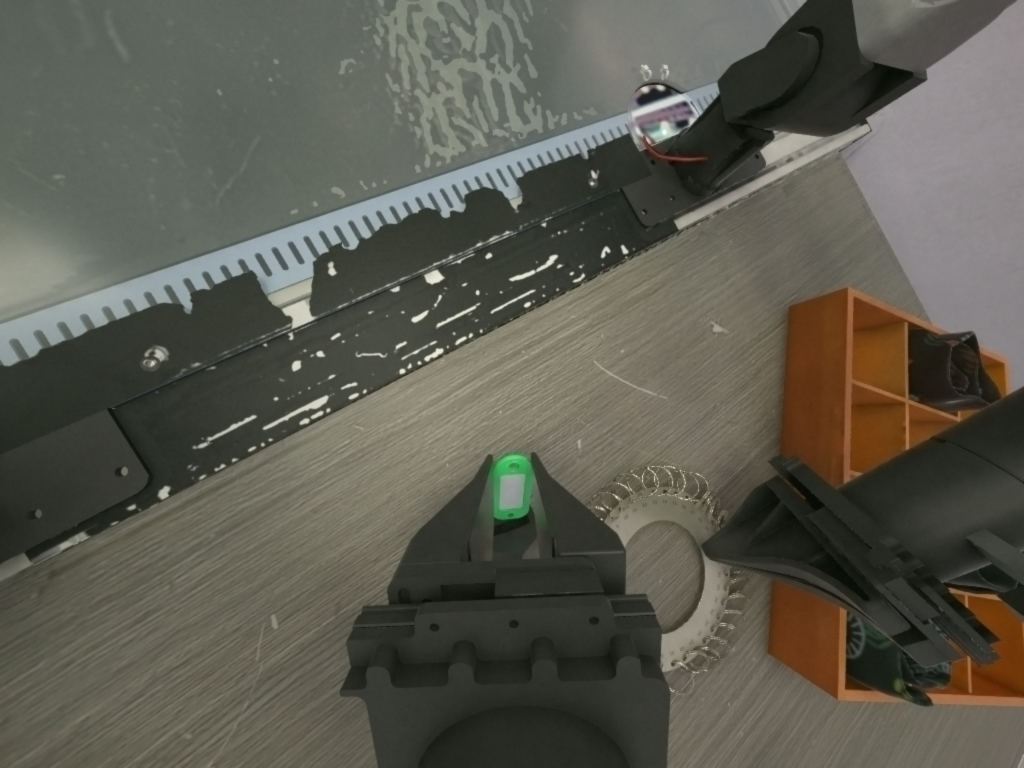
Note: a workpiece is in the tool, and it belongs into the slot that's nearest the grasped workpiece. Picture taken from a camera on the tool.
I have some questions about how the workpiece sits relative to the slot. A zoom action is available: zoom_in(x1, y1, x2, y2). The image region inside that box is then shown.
zoom_in(450, 450, 580, 580)
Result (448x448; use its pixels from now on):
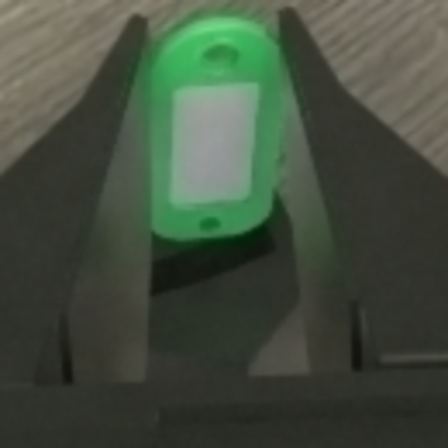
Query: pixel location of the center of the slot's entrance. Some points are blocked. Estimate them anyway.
(205, 261)
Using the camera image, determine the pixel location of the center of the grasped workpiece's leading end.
(207, 233)
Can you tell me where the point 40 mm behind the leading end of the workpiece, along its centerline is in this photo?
(217, 67)
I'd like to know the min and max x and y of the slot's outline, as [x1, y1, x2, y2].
[133, 223, 275, 298]
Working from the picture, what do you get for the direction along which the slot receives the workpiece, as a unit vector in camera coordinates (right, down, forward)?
[0.05, 0.86, 0.50]
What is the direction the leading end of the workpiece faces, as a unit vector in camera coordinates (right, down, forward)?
[-0.04, 0.86, 0.50]
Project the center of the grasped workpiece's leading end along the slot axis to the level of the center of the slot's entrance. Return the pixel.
(210, 275)
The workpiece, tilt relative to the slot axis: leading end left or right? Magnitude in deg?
Left, 5.4°
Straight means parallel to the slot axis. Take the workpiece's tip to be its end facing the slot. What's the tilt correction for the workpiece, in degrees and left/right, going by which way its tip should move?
5.4° right
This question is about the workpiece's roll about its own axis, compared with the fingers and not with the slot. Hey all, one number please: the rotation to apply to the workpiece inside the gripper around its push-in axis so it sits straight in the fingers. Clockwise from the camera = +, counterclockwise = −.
7.5°
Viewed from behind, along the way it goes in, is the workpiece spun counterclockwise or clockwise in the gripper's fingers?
counterclockwise
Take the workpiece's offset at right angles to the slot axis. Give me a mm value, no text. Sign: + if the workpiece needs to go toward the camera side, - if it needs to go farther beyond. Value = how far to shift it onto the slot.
-3
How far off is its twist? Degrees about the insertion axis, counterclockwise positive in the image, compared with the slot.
-12.1
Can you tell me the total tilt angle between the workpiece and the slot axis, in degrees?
5.4°
